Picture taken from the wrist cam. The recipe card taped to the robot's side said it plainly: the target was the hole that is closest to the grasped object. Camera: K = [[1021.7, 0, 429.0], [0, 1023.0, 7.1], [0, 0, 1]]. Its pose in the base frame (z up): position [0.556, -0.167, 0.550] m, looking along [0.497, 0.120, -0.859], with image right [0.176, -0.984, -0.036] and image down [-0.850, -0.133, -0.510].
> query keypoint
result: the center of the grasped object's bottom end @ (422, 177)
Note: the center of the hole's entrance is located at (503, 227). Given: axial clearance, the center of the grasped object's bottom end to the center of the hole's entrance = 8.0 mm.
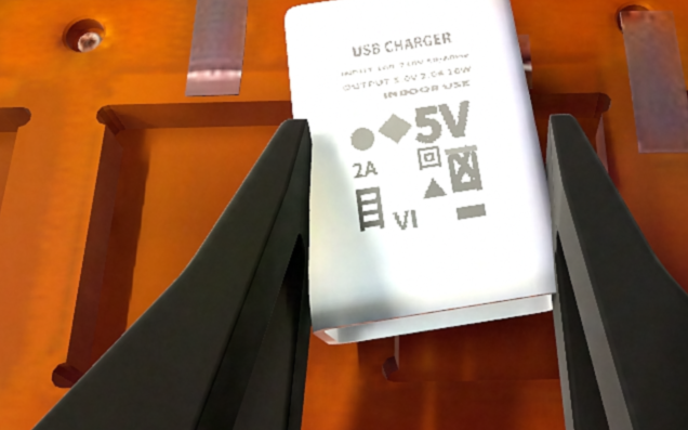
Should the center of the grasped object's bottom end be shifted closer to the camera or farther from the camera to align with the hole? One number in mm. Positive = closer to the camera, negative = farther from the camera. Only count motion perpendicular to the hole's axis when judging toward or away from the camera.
5.6

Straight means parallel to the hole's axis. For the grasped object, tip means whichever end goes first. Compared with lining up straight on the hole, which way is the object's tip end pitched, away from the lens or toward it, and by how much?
Away from the lens, 8.6°

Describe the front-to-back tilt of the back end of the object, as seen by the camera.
Leaning toward the camera

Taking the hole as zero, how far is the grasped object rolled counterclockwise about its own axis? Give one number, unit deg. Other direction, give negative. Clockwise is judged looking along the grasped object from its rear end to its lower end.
7.7

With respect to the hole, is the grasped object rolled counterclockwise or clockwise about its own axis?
counterclockwise

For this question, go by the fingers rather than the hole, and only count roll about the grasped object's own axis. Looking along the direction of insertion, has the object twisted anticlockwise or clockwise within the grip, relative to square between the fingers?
anticlockwise

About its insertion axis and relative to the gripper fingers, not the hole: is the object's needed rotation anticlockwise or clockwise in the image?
clockwise

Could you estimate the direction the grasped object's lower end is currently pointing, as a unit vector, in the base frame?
[0.15, 0.03, -0.99]

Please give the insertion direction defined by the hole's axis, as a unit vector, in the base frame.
[0.00, 0.00, -1.00]

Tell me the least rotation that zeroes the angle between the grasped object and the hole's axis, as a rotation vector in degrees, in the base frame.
[-2, 8, 0]

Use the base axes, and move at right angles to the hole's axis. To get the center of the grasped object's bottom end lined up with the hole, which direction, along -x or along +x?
-x
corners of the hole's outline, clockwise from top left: (385, 96), (609, 91), (641, 379), (382, 383)
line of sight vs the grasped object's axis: 12.9°
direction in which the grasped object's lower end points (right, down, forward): [0.03, 0.38, 0.93]
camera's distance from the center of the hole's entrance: 16.8 cm
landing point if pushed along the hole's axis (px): (424, 195)
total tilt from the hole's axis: 8.6°
